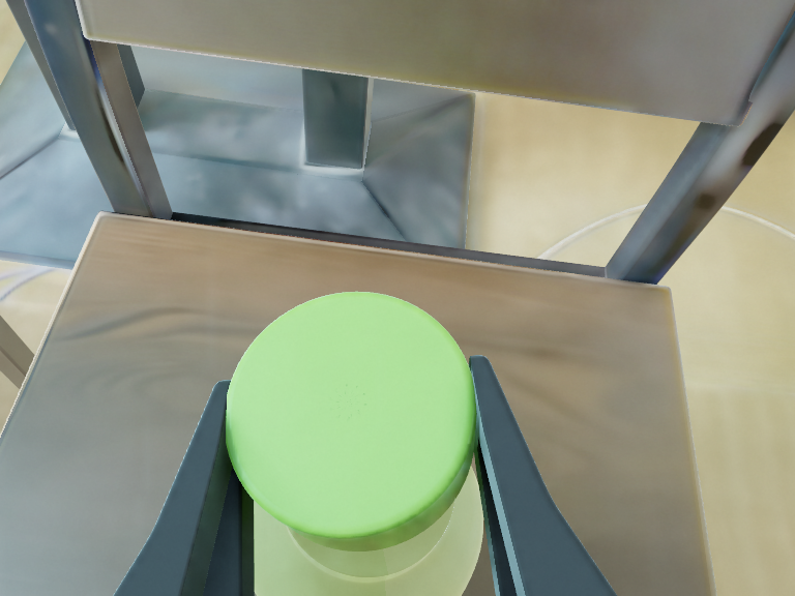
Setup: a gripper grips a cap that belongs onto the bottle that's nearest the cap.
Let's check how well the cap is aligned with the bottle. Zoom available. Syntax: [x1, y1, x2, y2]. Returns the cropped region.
[150, 136, 610, 596]
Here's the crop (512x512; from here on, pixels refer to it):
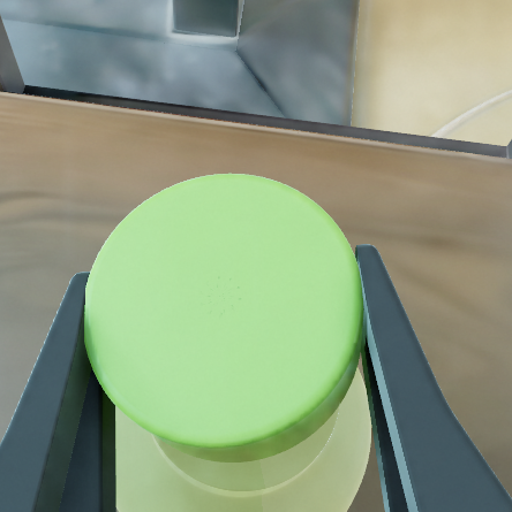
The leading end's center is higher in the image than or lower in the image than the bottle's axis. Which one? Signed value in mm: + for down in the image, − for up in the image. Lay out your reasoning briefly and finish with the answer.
Leading end at (237, 332), bottle at (243, 384)
Gap along the axis ≈ 14.9 mm
Pushed straight on, it lands at (234, 353)
Its miss has a component of 31.1 px up in the image
Scale that way ≈ 4.74 px/mm
Offset = 31.1 / 4.74 = 6.6 mm
Answer: -6.6
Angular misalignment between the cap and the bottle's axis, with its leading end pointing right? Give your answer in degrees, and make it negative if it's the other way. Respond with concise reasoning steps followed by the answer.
Leading end at (237, 332)
20 mm back along its center line: (221, 300)
If it were straight, that would be at (242, 296)
The difference has a component of 19.9 px left
At about 5.85 px/mm, that's 19.9 / 5.85 = 3.4 mm
Its tail end leans asin(3.4 / 20) = 10° that way, so its leading end points right
Answer: 10
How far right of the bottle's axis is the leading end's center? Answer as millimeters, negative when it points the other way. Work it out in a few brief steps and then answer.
Leading end at (237, 332), bottle at (243, 384)
Gap along the axis ≈ 14.9 mm
Pushed straight on, it lands at (234, 353)
Its miss has a component of 10.0 px left
Scale that way ≈ 4.76 px/mm
Offset = 10.0 / 4.76 = 2.1 mm
Answer: -2.1
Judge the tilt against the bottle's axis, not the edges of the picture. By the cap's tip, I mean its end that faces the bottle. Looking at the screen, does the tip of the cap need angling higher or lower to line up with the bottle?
Lower
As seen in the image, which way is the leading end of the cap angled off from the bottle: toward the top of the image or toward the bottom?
top
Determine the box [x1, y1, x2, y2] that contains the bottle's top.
[142, 290, 342, 492]
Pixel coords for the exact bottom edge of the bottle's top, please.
(241, 492)
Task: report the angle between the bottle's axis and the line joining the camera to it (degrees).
14°
